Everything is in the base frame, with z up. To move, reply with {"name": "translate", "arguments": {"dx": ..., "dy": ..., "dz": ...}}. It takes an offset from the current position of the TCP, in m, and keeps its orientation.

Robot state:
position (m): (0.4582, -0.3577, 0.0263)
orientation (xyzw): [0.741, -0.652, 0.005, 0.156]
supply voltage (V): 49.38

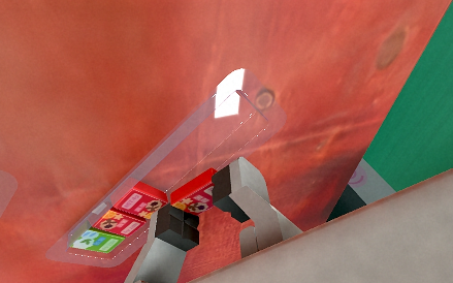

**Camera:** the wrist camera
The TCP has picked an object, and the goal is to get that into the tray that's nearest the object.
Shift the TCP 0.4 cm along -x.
{"name": "translate", "arguments": {"dx": -0.0040, "dy": 0.0000, "dz": 0.0000}}
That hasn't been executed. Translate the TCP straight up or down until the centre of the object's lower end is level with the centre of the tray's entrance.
{"name": "translate", "arguments": {"dx": 0.0000, "dy": 0.0000, "dz": -0.0128}}
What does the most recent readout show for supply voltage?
49.38 V
